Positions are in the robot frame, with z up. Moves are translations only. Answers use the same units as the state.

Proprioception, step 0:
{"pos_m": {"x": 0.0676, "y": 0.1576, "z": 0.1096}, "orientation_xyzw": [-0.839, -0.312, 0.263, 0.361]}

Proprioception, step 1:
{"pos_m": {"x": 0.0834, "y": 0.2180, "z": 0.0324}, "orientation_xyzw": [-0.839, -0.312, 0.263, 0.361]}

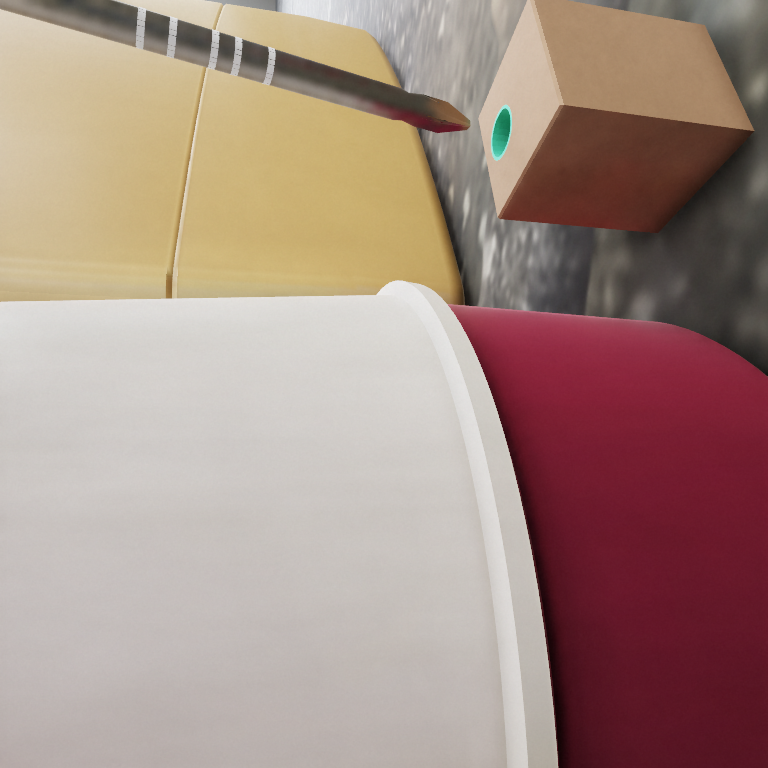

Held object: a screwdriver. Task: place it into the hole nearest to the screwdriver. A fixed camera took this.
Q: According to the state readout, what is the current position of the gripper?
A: {"x": 0.0834, "y": 0.2180, "z": 0.0324}
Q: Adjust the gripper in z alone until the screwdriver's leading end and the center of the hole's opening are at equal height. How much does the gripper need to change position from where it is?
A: {"x": 0.0000, "y": 0.0000, "z": -0.0070}
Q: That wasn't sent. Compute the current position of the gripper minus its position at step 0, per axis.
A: {"x": 0.0158, "y": 0.0604, "z": -0.0772}
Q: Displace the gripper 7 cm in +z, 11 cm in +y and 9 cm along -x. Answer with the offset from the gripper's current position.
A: {"x": -0.0900, "y": 0.1100, "z": 0.0700}
